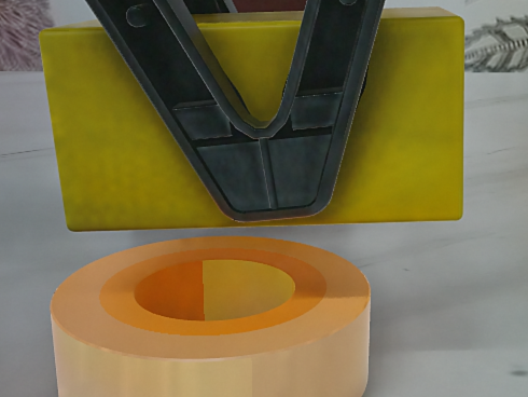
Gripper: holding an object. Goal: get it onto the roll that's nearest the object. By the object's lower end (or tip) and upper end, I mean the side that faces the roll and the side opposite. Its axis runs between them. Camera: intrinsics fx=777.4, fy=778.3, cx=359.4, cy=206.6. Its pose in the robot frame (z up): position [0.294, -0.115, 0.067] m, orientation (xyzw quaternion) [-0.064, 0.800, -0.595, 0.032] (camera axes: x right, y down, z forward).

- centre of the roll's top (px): (216, 285)
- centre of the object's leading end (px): (274, 199)
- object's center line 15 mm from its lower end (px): (268, 107)
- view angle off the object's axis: 74 degrees
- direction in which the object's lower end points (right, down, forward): [0.03, 0.96, 0.29]
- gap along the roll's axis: 1.45 cm
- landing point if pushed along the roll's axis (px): (275, 282)
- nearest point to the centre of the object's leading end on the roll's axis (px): (213, 201)
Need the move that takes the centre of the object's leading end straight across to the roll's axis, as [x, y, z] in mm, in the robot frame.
[9.2, 3.5, 0.0]
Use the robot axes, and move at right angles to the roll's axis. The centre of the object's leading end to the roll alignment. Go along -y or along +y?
+y
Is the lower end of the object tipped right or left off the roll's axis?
right
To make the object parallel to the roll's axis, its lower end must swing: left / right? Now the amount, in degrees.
3 degrees left
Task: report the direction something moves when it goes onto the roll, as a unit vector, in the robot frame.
[0.00, 0.00, -1.00]
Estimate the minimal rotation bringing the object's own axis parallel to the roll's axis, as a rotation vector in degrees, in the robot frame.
[1, -3, 0]
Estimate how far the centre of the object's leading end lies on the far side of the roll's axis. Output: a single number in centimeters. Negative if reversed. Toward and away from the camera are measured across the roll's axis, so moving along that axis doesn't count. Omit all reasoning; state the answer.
0.08
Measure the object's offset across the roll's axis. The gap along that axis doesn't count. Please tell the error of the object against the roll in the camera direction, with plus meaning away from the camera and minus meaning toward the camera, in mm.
+0.8 mm
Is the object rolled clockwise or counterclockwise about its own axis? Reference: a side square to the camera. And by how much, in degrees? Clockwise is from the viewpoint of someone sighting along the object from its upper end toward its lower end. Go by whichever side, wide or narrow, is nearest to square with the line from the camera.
7 degrees clockwise
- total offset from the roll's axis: 0.98 cm
